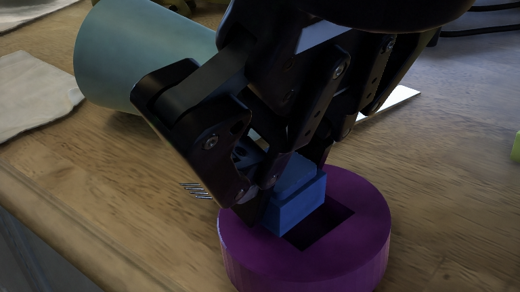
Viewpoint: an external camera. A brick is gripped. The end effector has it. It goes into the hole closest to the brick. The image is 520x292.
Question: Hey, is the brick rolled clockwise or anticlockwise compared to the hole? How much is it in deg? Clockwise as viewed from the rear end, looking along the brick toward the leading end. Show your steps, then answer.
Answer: Across its leading end, its midline runs from x=254, y=186 to x=303, y=219
Matched to the hole, that would run from x=256, y=185 to x=301, y=221
So it's rolled about 5° anticlockwise
Answer: anticlockwise, 5 degrees

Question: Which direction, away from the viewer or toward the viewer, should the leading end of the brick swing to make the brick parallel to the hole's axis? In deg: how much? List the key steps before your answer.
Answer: If it were straight, the brick would be seen about 49° from end-on
It's seen about 45° from end-on
Its rear end leans 49 - 45 = 4° toward the viewer, so its leading end points away from the viewer
Answer: toward, 4 degrees

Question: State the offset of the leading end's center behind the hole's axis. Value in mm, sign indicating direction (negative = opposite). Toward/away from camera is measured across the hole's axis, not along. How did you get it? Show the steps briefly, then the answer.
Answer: Leading end at x=278, y=202, hole at x=302, y=212
Gap along the axis ≈ 4.4 mm
Pushed straight in, it lands at x=278, y=209
Its miss has a component of 5.1 px away from the viewer
Scale that way ≈ 1.39 px/mm
Offset = 5.1 / 1.39 = 3.7 mm
Answer: 3.7

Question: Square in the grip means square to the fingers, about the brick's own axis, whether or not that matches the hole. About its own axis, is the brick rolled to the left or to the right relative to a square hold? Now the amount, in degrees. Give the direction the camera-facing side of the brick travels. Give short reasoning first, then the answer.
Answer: Across its leading end, its midline runs from x=254, y=186 to x=303, y=219
Square in the fingers, that would run from x=255, y=186 to x=302, y=220
So it's rolled about 2° to the right
Answer: right, 2 degrees
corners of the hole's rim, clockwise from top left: x=250, y=213, x=302, y=179, x=355, y=212, x=302, y=252
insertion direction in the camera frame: [0.09, 0.82, 0.57]
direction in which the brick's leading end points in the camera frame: [0.02, 0.78, 0.63]
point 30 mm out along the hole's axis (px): x=300, y=163
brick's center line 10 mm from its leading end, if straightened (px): x=276, y=186
